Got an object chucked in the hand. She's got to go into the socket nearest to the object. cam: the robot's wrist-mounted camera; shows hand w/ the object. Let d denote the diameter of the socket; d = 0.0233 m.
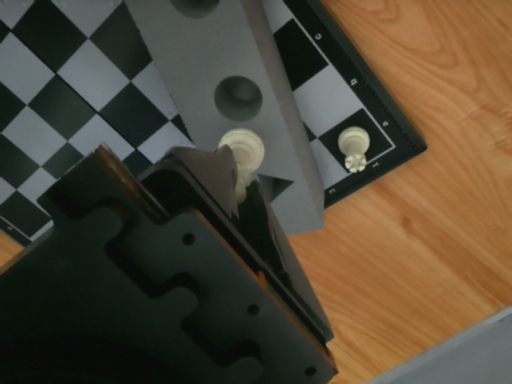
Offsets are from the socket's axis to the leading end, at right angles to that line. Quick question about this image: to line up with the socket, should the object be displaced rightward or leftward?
It should be displaced leftward.
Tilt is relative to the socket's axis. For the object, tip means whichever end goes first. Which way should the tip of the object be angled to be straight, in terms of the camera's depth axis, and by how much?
Toward the camera, 4.6°
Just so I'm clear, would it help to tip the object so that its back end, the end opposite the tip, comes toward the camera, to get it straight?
No
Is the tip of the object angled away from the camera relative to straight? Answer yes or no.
yes
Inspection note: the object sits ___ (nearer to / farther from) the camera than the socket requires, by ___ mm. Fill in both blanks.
Farther from, 7.2 mm
